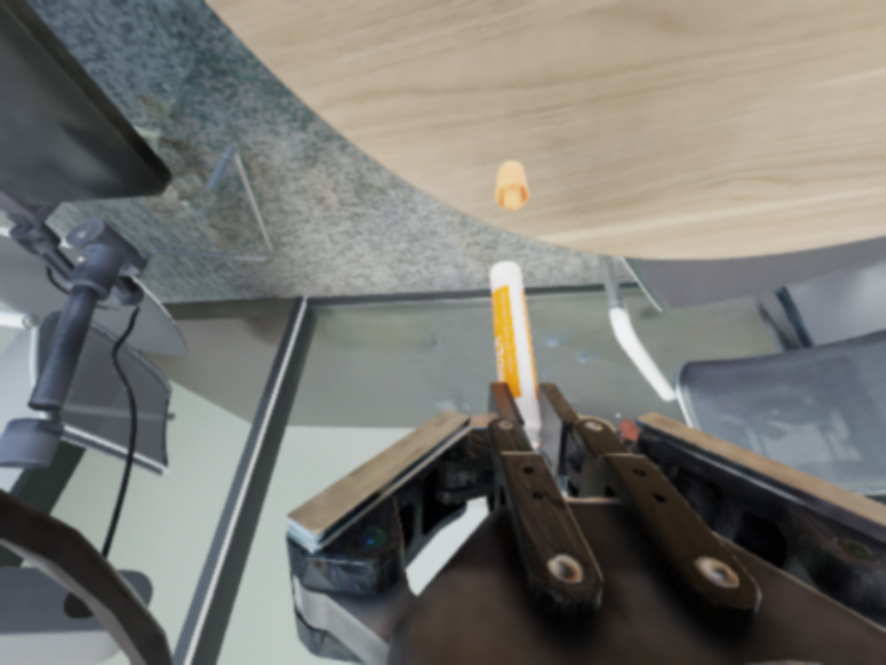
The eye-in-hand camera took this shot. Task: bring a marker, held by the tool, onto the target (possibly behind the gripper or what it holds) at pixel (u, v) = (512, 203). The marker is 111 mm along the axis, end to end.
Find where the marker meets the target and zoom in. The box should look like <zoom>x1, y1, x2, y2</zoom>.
<zoom>410, 140, 610, 340</zoom>
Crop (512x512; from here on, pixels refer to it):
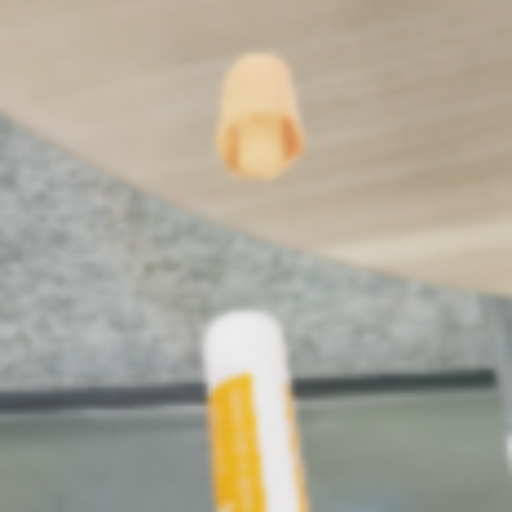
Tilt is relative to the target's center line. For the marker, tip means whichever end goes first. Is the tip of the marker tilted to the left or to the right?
The tip is tilted to the left.
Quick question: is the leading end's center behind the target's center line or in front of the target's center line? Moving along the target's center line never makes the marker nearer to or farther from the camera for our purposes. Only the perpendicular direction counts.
behind
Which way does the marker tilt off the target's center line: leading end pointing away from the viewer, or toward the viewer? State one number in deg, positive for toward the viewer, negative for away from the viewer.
-1
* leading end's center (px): (242, 337)
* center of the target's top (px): (261, 162)
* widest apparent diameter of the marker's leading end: 78 px
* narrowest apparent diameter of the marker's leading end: 52 px
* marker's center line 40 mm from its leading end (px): (259, 488)
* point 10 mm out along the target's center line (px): (262, 193)
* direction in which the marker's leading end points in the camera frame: [0.01, -0.84, 0.54]
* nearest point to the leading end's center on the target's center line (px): (266, 273)
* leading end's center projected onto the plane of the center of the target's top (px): (239, 229)
